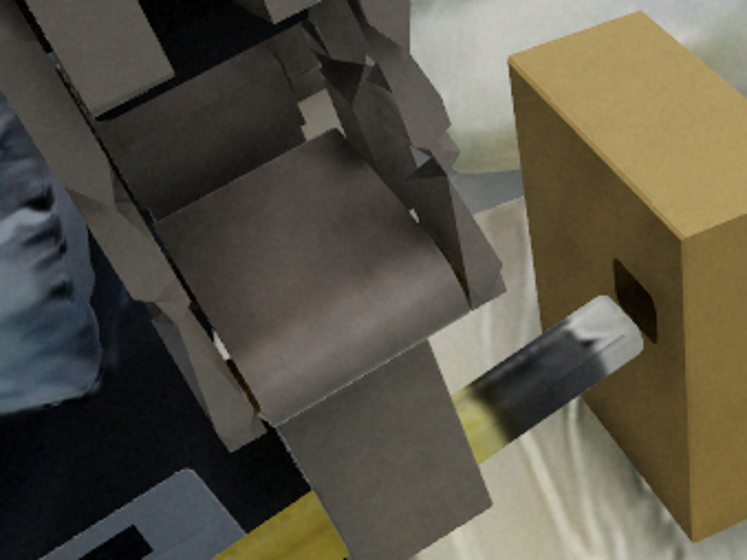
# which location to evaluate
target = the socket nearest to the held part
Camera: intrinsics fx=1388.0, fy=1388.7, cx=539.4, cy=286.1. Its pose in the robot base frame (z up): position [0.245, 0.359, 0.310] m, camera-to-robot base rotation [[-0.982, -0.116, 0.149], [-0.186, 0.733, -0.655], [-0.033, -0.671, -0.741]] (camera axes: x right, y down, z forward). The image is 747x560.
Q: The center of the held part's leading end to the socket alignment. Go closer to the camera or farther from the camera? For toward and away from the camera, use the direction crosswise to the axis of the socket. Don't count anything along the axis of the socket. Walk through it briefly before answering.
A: Leading end at (626, 319), socket at (635, 301)
Gap along the axis ≈ 3.4 mm
Pushed straight in, it lands at (646, 311)
Its miss has a component of 6.6 px closer to the camera
Scale that way ≈ 2.27 px/mm
Offset = 6.6 / 2.27 = 2.9 mm
So: Farther

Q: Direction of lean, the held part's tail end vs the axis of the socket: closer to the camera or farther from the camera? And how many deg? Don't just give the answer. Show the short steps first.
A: If it were straight, the held part would be seen about 71° from end-on
It's seen about 79° from end-on
Its tail end leans 79 - 71 = 8° farther from the camera, so its leading end points closer to the camera
So: 8° farther

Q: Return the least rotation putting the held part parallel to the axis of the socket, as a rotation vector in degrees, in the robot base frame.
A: [8, -10, -5]

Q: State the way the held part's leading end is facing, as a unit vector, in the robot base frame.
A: [-0.72, -0.66, 0.22]

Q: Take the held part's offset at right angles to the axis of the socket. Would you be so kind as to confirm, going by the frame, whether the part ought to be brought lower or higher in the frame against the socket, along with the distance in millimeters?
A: Higher, 2.0 mm

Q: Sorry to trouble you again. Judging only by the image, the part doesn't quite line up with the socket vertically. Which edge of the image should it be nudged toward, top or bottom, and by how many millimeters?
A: Top, 2.0 mm

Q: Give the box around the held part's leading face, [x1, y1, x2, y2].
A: [603, 287, 649, 351]

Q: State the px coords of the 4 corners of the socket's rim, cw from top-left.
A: (612, 252), (655, 301), (658, 349), (616, 300)

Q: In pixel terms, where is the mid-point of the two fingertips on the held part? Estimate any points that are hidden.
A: (388, 475)

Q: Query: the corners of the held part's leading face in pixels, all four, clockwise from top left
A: (603, 287), (639, 324), (649, 351), (614, 314)

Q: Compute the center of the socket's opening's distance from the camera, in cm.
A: 21.1 cm

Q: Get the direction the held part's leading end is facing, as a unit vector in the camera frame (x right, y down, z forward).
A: [0.82, -0.55, 0.16]

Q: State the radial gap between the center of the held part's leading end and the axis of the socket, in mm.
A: 3.6
